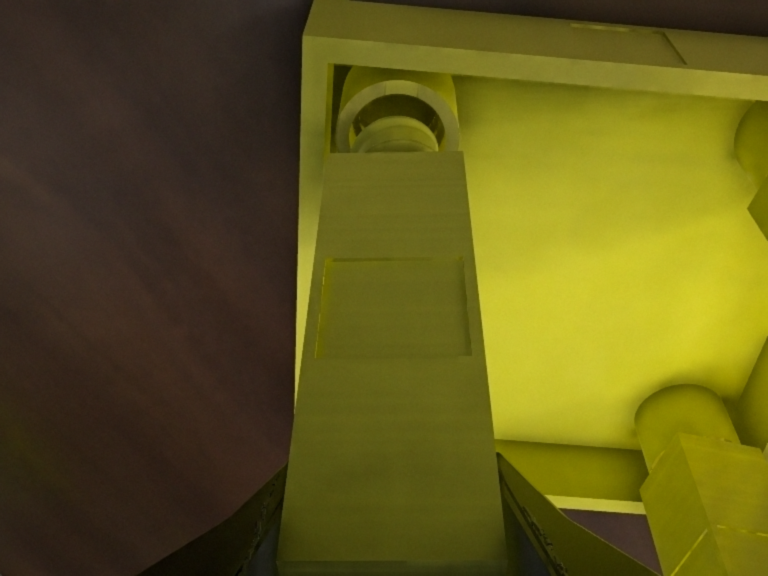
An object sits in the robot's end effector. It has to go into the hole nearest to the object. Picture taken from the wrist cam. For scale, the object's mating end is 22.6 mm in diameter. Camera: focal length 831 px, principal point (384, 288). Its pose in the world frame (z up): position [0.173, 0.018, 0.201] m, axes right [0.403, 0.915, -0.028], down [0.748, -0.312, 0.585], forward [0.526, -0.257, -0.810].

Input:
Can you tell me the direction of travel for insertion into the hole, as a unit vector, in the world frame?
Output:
[0.00, 0.00, -1.00]
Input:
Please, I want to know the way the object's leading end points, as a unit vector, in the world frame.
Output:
[-0.08, 0.02, -1.00]
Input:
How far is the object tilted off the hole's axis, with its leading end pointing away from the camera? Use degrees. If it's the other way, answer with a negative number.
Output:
-5
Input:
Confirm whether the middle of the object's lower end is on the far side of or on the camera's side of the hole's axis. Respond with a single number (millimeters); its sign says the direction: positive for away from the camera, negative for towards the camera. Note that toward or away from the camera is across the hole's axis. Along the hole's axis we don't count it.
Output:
+0.4
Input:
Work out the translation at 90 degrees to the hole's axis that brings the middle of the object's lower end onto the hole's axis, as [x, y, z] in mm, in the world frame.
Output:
[-0.4, 0.1, 0.0]
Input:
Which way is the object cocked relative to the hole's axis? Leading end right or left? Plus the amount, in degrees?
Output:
1° left
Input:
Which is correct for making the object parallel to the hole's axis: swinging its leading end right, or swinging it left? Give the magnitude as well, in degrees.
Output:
1° right
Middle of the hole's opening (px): (397, 139)
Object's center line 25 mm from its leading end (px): (397, 206)
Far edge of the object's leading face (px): (396, 183)
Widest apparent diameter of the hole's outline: 97 px
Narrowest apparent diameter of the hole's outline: 88 px
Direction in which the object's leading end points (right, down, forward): [0.01, -0.65, 0.76]
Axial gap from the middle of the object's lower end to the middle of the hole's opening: 4.7 mm
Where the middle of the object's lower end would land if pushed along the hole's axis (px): (397, 141)
